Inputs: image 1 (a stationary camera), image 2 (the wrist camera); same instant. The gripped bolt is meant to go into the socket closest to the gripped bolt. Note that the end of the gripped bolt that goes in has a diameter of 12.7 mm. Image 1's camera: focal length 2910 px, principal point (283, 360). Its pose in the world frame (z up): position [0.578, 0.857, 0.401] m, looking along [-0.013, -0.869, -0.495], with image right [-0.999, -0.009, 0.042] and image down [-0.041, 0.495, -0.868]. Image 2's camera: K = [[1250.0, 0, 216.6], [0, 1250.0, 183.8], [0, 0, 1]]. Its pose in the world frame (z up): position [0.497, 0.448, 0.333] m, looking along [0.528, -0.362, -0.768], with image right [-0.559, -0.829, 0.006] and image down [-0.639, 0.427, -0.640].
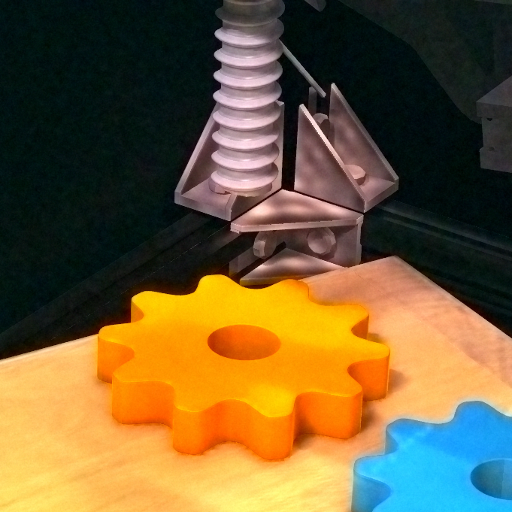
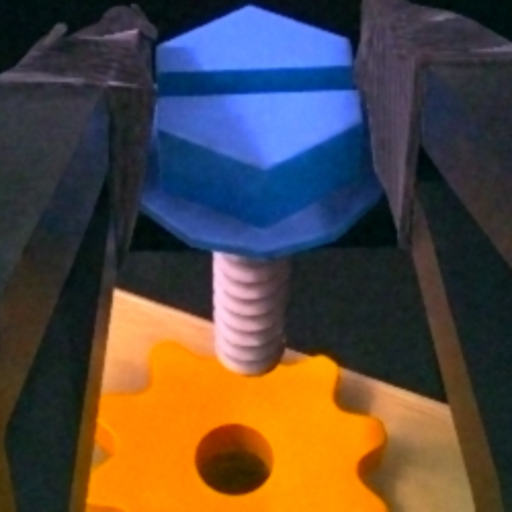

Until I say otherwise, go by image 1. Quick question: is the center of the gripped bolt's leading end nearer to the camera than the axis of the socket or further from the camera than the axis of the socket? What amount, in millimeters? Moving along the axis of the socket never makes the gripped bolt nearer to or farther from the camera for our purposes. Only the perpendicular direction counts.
3.4 mm further
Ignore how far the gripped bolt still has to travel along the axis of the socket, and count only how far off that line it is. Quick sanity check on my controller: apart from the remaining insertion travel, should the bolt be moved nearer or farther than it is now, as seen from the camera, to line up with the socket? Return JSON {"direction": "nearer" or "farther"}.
{"direction": "nearer"}
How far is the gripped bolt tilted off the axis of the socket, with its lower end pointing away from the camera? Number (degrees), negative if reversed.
1
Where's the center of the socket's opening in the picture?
(244, 341)
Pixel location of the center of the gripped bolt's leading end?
(241, 185)
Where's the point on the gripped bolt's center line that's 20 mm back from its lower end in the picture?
(244, 84)
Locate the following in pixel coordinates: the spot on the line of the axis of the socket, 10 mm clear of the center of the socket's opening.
(245, 294)
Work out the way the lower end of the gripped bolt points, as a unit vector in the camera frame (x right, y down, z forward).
[-0.04, 0.86, 0.51]
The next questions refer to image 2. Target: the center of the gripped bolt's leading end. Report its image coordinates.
(250, 347)
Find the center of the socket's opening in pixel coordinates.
(234, 458)
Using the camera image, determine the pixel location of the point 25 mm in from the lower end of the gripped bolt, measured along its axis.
(252, 251)
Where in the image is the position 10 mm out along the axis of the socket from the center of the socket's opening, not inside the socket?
(235, 430)
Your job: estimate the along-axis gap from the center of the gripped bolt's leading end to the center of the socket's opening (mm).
30.5
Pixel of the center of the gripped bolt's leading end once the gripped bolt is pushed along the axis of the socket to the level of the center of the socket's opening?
(245, 441)
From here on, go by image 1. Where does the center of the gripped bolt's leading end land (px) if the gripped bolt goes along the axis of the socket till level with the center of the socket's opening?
(236, 332)
